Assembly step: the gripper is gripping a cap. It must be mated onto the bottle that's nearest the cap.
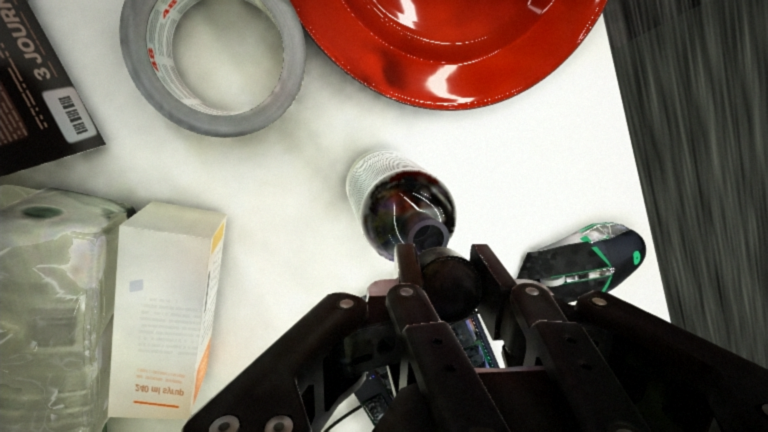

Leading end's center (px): [438, 277]
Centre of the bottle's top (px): [428, 239]
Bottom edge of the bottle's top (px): [427, 259]
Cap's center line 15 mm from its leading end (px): [446, 286]
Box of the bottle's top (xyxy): [407, 219, 449, 259]
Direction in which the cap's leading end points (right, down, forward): [-0.06, -0.09, 0.99]
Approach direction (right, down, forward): [-0.19, -0.30, 0.94]
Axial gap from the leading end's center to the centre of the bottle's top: 38 mm
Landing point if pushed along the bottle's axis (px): [414, 244]
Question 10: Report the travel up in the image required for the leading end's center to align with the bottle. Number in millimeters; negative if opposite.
2
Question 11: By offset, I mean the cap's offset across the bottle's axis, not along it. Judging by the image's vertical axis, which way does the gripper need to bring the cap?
Up
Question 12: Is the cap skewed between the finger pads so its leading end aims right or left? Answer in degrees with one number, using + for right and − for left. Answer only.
0
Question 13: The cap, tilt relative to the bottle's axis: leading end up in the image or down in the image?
Down
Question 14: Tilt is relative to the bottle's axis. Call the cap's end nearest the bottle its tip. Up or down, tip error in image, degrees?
Down 12°
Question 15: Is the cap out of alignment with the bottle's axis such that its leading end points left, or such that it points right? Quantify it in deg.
7° right
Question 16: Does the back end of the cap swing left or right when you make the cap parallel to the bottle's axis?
Right
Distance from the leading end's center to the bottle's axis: 7 mm
